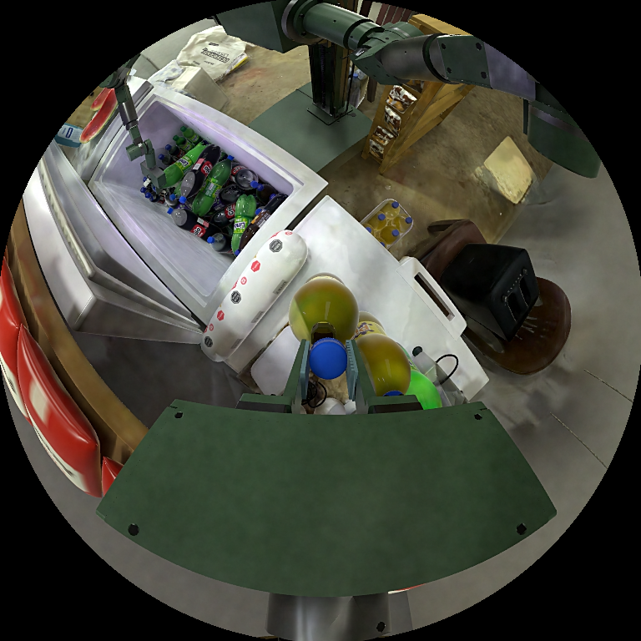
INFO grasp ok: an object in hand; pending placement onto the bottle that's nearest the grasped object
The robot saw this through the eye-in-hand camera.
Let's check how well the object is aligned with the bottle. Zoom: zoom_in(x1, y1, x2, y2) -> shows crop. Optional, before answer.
zoom_in(270, 310, 370, 410)
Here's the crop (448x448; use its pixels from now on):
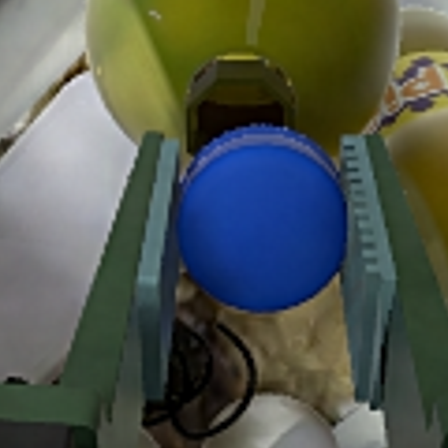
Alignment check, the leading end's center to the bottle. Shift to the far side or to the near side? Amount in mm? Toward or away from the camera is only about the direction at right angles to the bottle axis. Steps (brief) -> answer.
Leading end at (262, 210), bottle at (240, 130)
Gap along the axis ≈ 35.7 mm
Pushed straight on, it lands at (260, 141)
Its miss has a component of 11.8 px to the far side
Scale that way ≈ 4.31 px/mm
Offset = 11.8 / 4.31 = 2.7 mm
Answer: Near side, 2.7 mm
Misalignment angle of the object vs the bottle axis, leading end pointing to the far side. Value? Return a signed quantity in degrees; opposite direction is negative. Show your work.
Leading end at (262, 210)
10 mm back along its center line: (262, 221)
If it were straight, that would be at (262, 233)
The difference has a component of 11.8 px to the near side
At about 5.13 px/mm, that's 11.8 / 5.13 = 2.3 mm
Its rear end leans asin(2.3 / 10) = 13° that way, so its leading end points to the far side
Answer: 13
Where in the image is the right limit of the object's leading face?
(347, 209)
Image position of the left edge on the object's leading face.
(176, 210)
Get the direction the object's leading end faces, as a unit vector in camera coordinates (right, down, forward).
[0.02, -0.04, 1.00]
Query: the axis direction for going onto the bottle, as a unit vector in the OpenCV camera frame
[0.02, -0.27, 0.96]
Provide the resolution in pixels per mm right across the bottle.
4.6
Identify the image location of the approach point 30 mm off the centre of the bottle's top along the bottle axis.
(239, 184)
